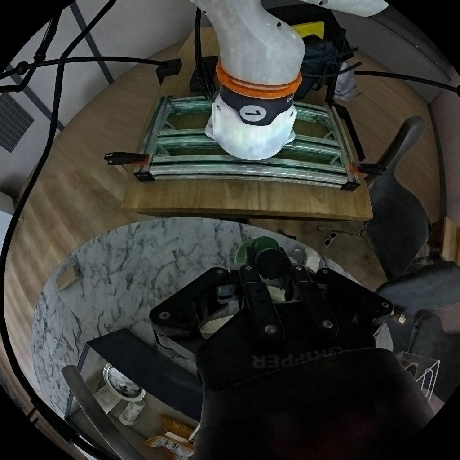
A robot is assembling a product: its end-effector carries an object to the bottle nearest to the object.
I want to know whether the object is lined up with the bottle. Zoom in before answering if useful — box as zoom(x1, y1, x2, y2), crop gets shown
zoom(220, 220, 320, 320)
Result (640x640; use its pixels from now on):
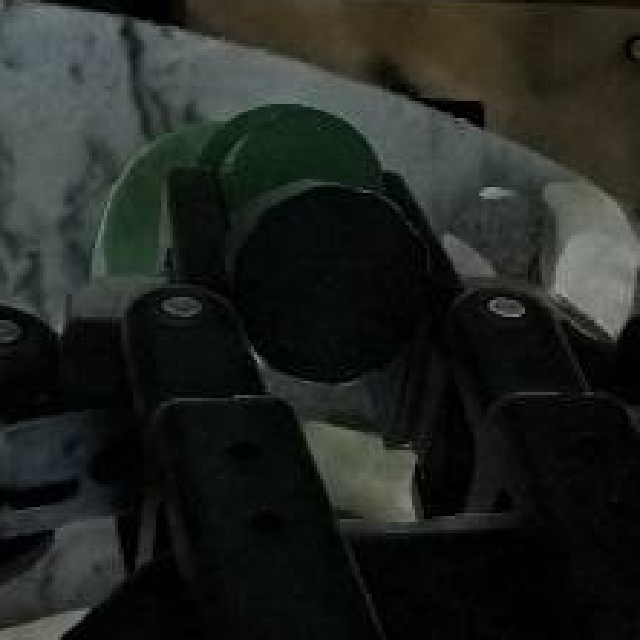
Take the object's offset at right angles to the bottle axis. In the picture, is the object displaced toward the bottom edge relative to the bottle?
Yes
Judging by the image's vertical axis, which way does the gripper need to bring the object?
Up
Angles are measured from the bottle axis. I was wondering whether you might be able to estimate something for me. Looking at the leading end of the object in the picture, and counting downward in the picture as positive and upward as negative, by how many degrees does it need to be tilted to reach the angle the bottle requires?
+10°
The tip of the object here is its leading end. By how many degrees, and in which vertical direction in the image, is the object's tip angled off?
10° up
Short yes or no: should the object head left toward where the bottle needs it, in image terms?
No
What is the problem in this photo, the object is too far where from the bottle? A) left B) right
A
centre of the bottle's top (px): (308, 186)
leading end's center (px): (308, 273)
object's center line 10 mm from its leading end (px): (324, 283)
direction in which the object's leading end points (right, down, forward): [0.02, 0.05, 1.00]
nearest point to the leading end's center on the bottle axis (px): (318, 180)
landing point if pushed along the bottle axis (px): (298, 276)
